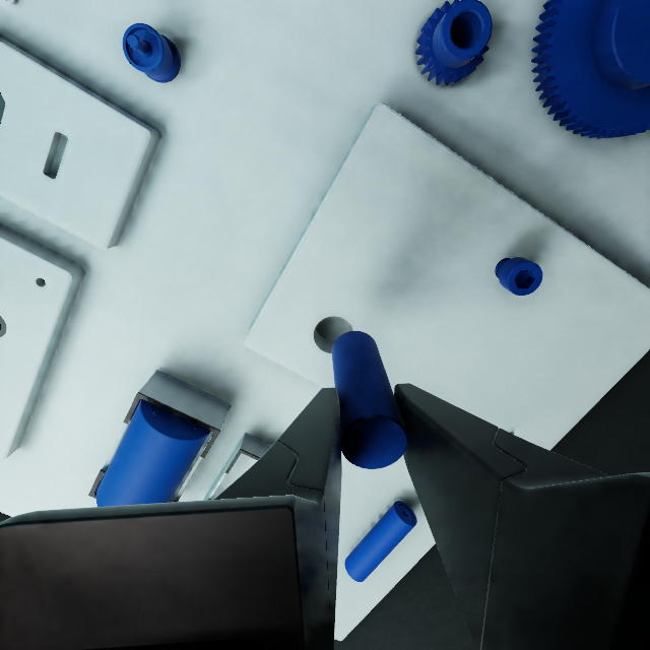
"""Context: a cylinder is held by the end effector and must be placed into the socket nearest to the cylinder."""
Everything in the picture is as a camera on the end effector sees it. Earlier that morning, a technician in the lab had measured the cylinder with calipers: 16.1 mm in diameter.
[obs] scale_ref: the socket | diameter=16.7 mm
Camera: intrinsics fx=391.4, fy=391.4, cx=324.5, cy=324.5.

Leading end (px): (354, 351)
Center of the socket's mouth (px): (333, 335)
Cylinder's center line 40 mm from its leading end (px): (369, 420)
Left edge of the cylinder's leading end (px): (331, 353)
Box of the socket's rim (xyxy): [313, 316, 354, 353]
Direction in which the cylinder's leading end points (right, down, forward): [-0.03, -0.38, 0.92]
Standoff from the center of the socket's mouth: 25.3 mm
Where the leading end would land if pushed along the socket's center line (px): (350, 324)
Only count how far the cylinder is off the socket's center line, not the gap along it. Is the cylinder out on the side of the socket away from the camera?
No
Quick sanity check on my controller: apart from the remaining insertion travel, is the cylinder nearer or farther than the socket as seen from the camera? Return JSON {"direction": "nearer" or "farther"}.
{"direction": "nearer"}
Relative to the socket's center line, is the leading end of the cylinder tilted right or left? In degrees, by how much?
Left, 1.4°
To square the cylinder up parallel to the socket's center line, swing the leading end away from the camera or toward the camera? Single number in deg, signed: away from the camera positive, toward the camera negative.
1.3
